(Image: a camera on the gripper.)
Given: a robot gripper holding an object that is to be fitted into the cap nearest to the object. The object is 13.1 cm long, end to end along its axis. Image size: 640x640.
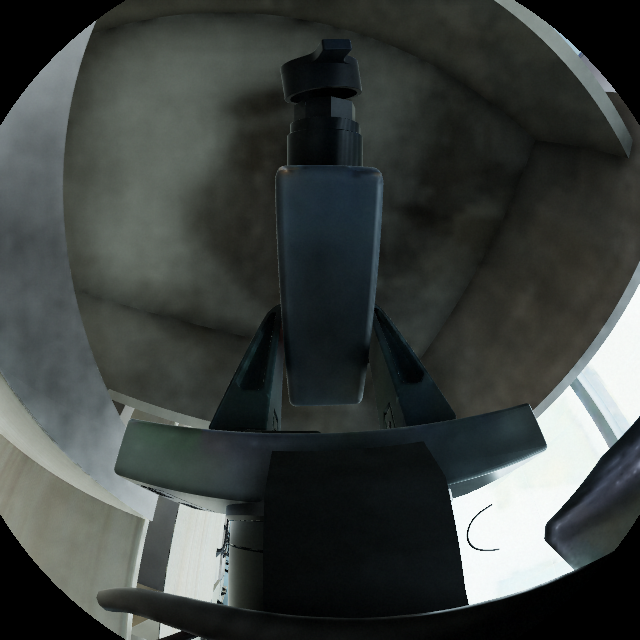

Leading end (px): (325, 106)
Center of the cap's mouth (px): (323, 96)
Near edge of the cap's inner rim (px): (322, 88)
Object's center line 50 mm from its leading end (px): (324, 218)
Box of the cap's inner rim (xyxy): [290, 87, 357, 103]
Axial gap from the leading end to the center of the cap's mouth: 3.8 mm
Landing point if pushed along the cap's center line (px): (324, 98)
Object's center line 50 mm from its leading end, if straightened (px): (338, 215)
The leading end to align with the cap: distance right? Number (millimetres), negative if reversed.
-0.1
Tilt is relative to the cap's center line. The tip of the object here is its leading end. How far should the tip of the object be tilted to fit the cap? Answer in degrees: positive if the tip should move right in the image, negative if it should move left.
-7°
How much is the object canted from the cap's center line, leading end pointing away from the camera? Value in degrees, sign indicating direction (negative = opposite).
7
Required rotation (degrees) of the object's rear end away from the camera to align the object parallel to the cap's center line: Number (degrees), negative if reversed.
7
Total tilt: 10 deg
